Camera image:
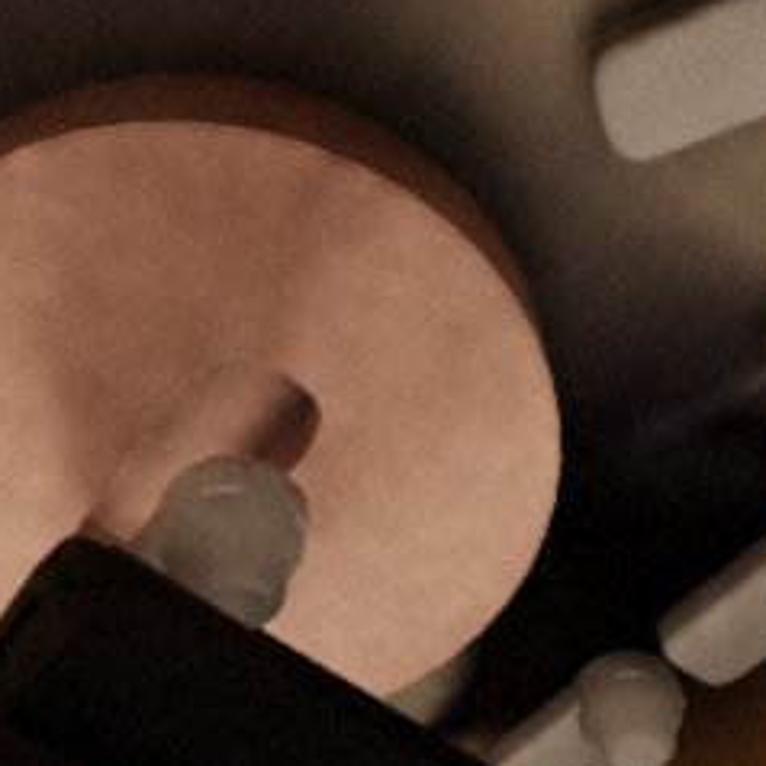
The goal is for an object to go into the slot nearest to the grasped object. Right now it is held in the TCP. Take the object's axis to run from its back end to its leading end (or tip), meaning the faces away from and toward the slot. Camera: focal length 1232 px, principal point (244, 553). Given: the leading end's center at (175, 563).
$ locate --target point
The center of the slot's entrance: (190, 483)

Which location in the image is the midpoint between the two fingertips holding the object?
(147, 614)
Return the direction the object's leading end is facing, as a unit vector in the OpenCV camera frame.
[-0.03, -0.72, 0.69]
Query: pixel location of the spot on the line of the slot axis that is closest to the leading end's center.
(177, 563)
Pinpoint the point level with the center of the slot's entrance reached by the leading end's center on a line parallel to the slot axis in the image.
(189, 483)
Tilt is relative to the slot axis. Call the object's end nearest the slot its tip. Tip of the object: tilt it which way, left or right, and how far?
6.8° to the right
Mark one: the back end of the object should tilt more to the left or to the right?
left
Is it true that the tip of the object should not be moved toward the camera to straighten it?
Yes
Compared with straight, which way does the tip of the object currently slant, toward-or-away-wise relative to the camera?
Toward the camera
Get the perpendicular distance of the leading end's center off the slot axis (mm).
0.2
